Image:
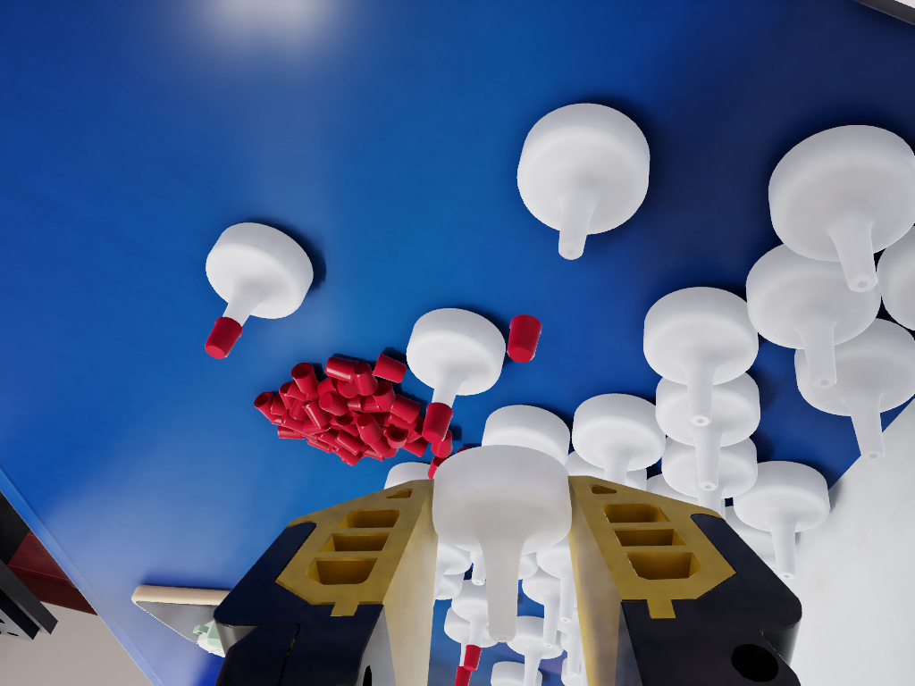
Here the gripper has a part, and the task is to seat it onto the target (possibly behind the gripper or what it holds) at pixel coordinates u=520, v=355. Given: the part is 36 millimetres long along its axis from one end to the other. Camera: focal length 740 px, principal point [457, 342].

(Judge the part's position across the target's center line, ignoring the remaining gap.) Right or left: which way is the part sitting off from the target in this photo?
right
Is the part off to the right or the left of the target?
It's off to the right.
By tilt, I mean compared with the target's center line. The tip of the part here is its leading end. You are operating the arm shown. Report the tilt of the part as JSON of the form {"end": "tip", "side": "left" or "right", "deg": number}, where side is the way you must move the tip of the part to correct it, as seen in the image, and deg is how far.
{"end": "tip", "side": "right", "deg": 10}
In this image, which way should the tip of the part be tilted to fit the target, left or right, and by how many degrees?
Right, 10 degrees
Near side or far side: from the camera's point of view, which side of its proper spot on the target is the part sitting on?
Far side
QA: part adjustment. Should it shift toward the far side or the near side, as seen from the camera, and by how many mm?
Near side, 8 mm
